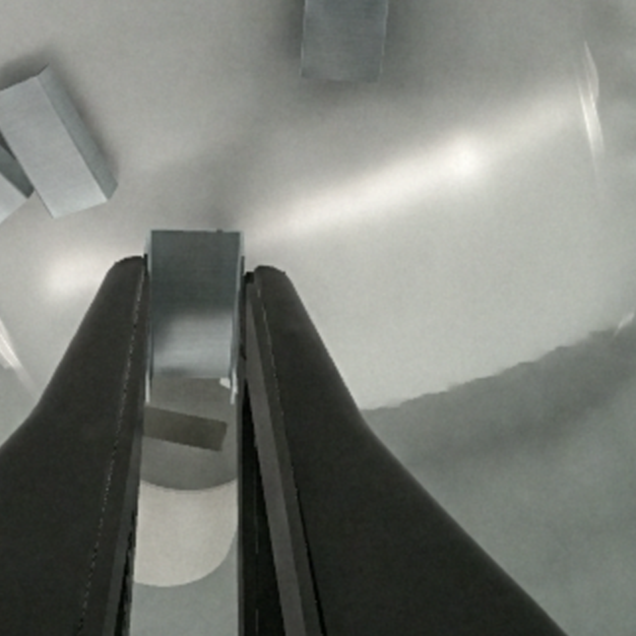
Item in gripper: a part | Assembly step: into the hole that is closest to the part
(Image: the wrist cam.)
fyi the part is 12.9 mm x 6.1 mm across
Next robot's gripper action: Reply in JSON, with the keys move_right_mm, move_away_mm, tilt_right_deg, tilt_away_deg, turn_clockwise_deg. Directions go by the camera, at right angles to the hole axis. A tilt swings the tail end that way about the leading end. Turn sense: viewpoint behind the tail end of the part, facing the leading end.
{"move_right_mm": 0.0, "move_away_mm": -2.1, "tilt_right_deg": 6, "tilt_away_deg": 1, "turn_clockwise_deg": 9}

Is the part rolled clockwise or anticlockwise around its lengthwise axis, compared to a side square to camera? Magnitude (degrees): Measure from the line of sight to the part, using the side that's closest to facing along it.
0°

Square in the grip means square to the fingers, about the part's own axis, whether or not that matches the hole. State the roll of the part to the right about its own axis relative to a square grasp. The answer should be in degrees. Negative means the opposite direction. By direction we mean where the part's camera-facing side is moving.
-1
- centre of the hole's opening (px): x=182, y=428
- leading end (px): x=190, y=389
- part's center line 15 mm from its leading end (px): x=192, y=320
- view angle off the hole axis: 41°
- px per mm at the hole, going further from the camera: 4.5
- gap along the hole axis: 7.5 mm
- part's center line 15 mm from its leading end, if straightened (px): x=204, y=320
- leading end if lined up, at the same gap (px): x=188, y=398
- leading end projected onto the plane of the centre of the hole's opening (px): x=184, y=419
